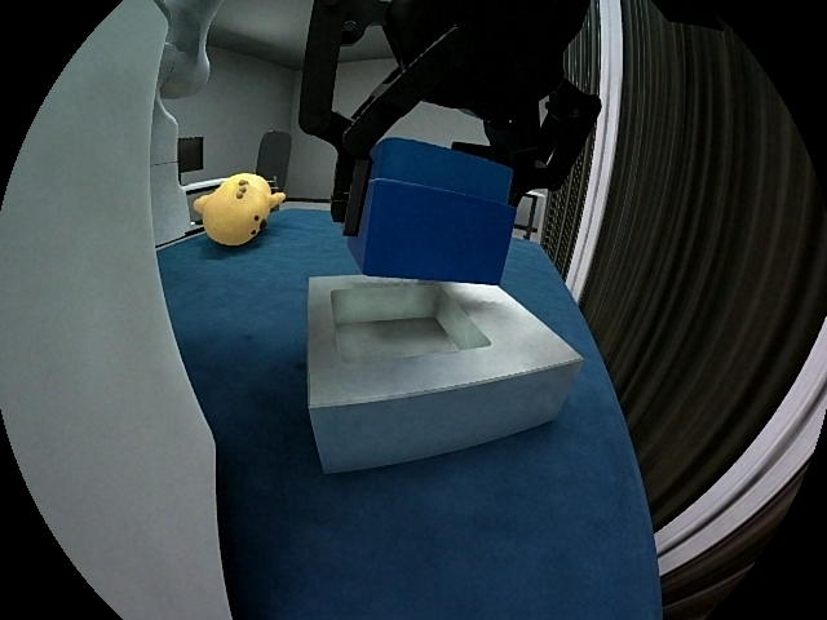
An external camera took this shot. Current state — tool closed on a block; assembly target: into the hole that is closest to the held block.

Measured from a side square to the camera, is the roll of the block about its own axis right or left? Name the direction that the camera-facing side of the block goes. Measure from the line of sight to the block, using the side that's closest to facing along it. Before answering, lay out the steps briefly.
Across its lower end, its midline runs from [352, 257] to [469, 267]
Square to the camera, that would run from [354, 252] to [476, 273]
So it's rolled about 21° right
=> right
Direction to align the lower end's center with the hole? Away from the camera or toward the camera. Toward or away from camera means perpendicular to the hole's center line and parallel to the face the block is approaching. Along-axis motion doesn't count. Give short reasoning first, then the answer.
Lower end at [415, 262], hole at [401, 314]
Gap along the axis ≈ 21.7 mm
Pushed straight in, it lands at [411, 300]
Its miss has a component of 15.4 px away from the camera
Scale that way ≈ 0.88 px/mm
Offset = 15.4 / 0.88 = 17.5 mm
=> toward
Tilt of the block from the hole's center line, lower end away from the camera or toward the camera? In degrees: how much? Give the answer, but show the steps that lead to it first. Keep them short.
If it were straight, the block would be seen about 72° from end-on
It's seen about 78° from end-on
Its top leans 78 - 72 = 6° away from the camera, so its lower end points toward the camera
=> toward, 6 degrees
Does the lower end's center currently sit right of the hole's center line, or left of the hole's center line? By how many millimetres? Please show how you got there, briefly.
Lower end at [415, 262], hole at [401, 314]
Gap along the axis ≈ 21.7 mm
Pushed straight in, it lands at [411, 300]
Its miss has a component of 8.9 px right
Scale that way ≈ 1.93 px/mm
Offset = 8.9 / 1.93 = 4.6 mm
=> right, 4.6 mm
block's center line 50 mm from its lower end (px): [432, 166]
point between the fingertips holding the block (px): [418, 234]
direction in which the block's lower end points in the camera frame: [-0.16, 0.92, 0.36]
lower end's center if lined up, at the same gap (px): [405, 273]
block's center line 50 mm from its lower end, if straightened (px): [425, 164]
